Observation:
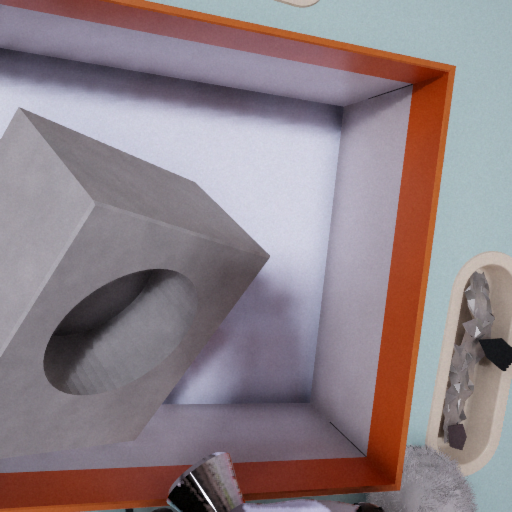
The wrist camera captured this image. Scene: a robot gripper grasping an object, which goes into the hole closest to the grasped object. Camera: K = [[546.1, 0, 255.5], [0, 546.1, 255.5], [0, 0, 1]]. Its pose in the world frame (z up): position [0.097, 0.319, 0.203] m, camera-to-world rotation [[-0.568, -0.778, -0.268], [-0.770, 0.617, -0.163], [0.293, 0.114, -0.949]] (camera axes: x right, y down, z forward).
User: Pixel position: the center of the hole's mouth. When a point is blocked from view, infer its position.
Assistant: [126, 334]
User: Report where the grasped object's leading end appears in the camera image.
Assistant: [196, 473]
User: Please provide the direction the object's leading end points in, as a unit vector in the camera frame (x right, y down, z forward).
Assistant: [-0.60, -0.65, 0.47]
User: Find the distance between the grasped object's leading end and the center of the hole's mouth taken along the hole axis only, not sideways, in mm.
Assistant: 35 mm
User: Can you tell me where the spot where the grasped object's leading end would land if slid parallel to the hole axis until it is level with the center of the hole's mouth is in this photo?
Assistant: [105, 334]
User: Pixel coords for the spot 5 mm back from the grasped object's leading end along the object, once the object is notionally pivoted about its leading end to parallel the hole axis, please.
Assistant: [212, 497]
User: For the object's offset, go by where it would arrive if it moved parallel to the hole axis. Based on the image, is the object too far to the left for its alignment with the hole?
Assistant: Yes
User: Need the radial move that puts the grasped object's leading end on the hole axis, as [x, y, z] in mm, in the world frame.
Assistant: [-3.7, -3.0, -3.2]
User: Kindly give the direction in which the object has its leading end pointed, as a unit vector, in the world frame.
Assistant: [0.72, -0.02, -0.69]
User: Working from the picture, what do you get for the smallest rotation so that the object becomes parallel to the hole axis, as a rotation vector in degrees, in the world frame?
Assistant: [1, 5, 1]
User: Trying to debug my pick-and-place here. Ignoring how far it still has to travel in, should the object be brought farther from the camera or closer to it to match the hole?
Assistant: Farther
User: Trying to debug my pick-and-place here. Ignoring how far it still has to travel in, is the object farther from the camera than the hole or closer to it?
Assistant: Closer
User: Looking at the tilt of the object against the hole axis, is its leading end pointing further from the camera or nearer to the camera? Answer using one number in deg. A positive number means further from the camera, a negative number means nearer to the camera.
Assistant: -5
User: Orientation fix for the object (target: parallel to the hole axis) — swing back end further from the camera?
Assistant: no
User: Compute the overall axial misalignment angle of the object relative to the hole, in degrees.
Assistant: 5°
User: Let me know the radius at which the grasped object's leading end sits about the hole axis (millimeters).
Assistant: 6 mm
